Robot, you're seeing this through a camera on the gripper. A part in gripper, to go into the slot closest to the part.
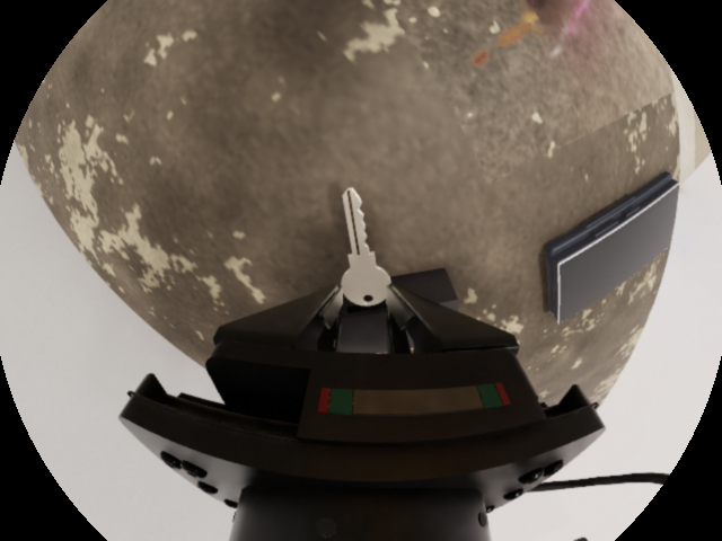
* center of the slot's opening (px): (370, 306)
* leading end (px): (369, 305)
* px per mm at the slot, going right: 1.8
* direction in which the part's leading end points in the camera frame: [0.15, 0.86, 0.49]
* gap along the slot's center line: 8.2 mm
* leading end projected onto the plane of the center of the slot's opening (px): (372, 315)

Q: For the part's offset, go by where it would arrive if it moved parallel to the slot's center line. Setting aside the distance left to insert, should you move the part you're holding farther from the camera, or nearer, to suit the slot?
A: Farther

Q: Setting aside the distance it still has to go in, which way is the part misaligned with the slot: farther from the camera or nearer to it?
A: Nearer

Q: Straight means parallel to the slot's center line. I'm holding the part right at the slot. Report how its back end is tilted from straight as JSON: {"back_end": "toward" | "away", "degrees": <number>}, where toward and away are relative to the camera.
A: {"back_end": "away", "degrees": 6}

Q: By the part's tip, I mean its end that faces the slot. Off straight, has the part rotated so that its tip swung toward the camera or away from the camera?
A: Toward the camera

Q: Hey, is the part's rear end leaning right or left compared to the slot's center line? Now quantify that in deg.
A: 4° right
